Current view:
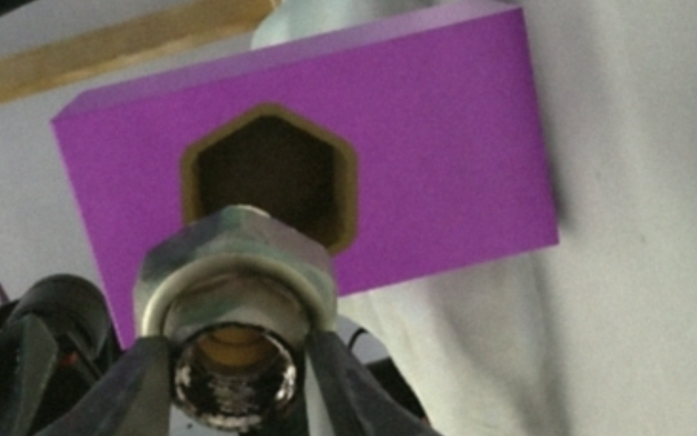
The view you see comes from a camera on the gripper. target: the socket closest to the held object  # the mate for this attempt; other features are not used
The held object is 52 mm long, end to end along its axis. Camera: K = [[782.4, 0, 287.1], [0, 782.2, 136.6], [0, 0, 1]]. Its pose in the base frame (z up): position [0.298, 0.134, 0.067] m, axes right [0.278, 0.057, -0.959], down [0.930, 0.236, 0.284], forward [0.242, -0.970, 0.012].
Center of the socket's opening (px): [269, 198]
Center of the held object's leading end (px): [240, 239]
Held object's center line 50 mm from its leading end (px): [235, 372]
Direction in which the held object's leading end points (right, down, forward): [-0.04, -0.36, 0.93]
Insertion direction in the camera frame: [-0.06, -0.24, 0.97]
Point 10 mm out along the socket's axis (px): [271, 210]
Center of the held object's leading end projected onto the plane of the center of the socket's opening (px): [240, 203]
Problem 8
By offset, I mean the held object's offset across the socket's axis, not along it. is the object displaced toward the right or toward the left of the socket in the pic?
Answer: toward the left
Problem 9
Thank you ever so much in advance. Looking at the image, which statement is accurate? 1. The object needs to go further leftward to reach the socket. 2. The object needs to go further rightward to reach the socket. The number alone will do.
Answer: 2
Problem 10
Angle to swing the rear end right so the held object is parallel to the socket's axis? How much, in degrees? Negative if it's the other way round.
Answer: 1
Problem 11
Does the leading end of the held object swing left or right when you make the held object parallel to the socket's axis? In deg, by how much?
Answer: Left, 1 degree
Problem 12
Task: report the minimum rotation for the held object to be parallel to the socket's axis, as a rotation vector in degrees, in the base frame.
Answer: [-3, 0, 7]
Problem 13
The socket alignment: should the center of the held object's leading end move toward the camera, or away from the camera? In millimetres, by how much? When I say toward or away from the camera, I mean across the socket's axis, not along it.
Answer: Toward, 1.1 mm
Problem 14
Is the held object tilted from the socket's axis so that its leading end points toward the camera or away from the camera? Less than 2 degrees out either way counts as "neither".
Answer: Toward
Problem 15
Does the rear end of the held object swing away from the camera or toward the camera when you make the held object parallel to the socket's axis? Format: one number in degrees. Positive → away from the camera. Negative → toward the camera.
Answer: -7
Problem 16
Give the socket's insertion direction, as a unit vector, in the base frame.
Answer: [0.00, -1.00, 0.00]
